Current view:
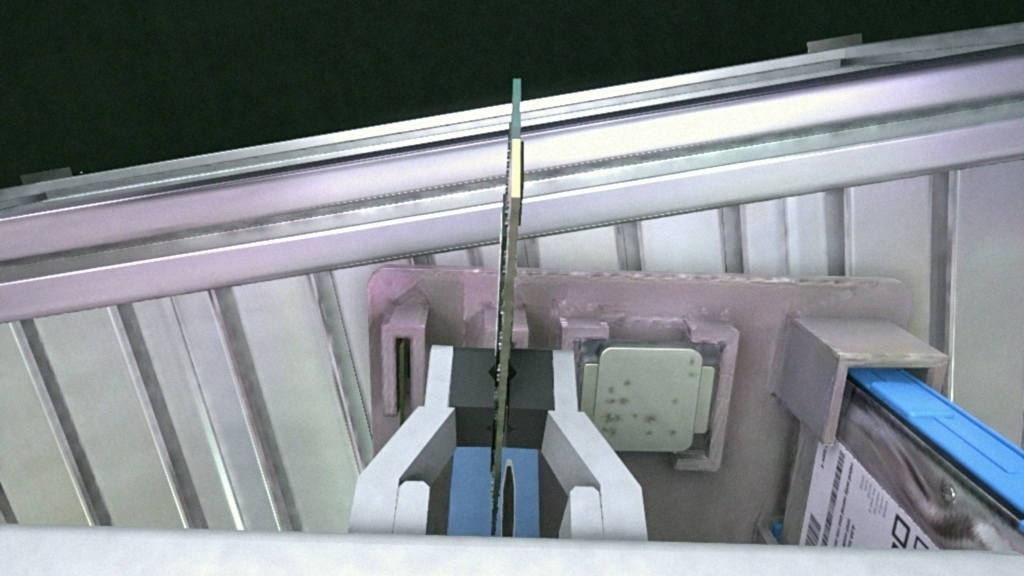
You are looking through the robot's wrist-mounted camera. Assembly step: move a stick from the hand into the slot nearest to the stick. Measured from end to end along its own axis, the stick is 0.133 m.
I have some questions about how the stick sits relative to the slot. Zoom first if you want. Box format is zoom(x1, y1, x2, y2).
zoom(220, 116, 680, 576)
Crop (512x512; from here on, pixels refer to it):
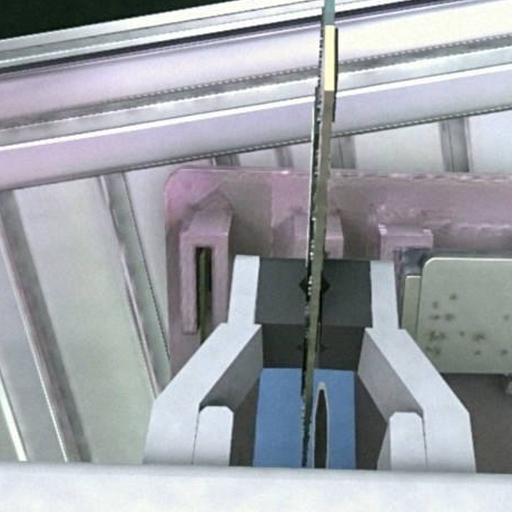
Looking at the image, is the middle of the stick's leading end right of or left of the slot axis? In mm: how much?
4.9 mm left
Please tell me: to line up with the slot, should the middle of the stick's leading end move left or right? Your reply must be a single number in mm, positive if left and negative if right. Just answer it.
-4.9
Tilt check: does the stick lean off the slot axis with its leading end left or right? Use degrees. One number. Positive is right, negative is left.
-1
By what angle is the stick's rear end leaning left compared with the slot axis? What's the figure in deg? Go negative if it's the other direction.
-1
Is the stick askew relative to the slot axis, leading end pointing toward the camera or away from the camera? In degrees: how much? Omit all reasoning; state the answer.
1 degree away
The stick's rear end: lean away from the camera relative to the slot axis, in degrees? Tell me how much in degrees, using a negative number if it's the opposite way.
-1
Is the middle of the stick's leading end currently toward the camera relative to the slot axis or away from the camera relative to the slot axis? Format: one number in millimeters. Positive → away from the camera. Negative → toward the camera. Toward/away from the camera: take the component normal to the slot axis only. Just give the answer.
-4.6
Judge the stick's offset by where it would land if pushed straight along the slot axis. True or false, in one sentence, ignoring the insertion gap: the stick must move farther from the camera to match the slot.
True, it must move farther from the camera.
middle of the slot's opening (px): (320, 436)
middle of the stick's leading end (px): (305, 411)
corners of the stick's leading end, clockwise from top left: (304, 361), (309, 361), (306, 467), (301, 467)
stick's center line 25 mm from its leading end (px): (308, 371)
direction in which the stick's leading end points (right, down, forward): [-0.05, 0.64, 0.76]
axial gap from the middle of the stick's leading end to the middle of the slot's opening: 27.0 mm
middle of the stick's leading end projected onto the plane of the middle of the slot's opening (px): (304, 449)
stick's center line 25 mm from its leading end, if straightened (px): (307, 369)
